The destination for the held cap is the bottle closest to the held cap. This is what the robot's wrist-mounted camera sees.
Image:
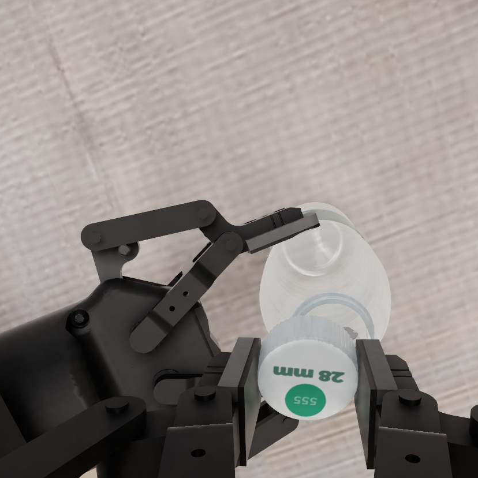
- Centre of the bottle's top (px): (334, 350)
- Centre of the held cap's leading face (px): (308, 356)
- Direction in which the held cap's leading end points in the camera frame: [0.04, -0.43, 0.90]
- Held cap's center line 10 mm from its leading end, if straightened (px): (308, 369)
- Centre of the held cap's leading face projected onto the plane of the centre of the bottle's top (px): (307, 344)
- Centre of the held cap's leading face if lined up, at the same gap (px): (336, 362)
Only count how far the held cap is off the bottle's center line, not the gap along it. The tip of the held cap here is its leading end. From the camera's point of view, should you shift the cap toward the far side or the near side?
The far side
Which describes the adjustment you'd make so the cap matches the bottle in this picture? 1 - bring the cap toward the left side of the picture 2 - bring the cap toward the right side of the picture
2
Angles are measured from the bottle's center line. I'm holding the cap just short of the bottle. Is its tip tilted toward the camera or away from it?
Toward the camera.
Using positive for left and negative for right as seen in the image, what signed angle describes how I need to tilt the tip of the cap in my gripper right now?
2.6°
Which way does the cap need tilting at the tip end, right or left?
Left
